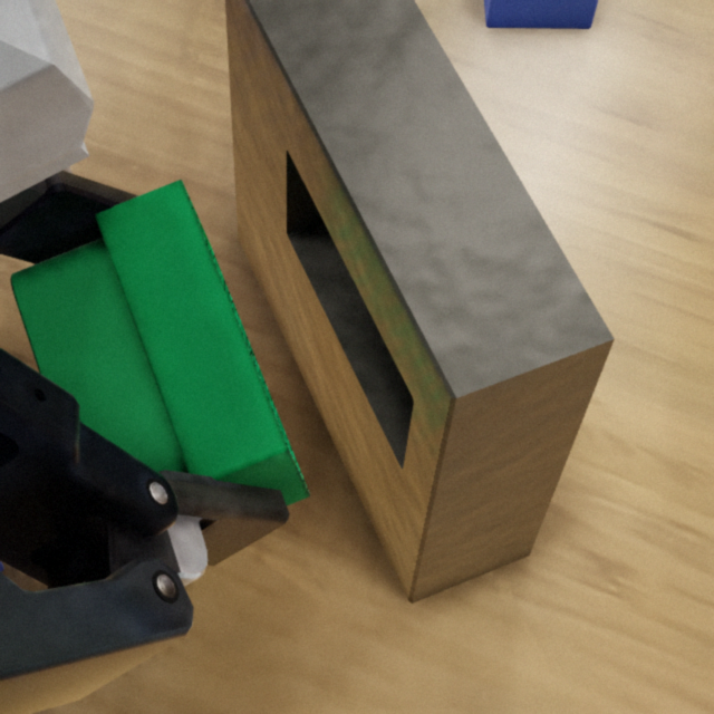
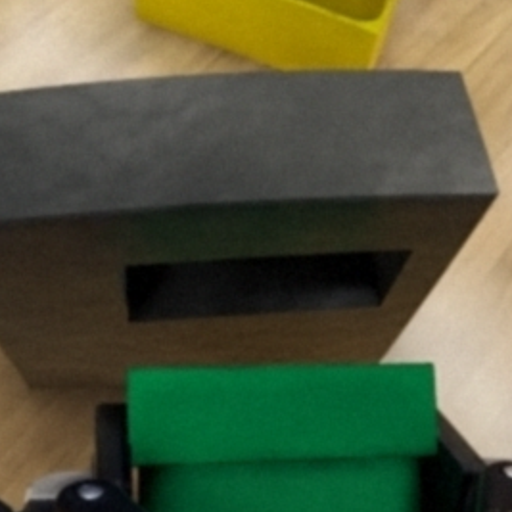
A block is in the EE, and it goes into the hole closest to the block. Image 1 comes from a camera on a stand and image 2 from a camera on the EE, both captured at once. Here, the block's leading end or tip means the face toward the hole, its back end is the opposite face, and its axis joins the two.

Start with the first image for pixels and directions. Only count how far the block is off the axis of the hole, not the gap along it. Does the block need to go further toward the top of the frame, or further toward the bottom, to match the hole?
Further toward the bottom

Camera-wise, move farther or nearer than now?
Farther

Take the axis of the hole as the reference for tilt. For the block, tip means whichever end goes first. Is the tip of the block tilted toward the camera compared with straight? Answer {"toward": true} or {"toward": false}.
{"toward": true}

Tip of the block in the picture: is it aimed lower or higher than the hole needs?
higher

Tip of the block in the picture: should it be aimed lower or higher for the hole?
lower

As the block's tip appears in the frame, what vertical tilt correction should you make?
Tip tilted down
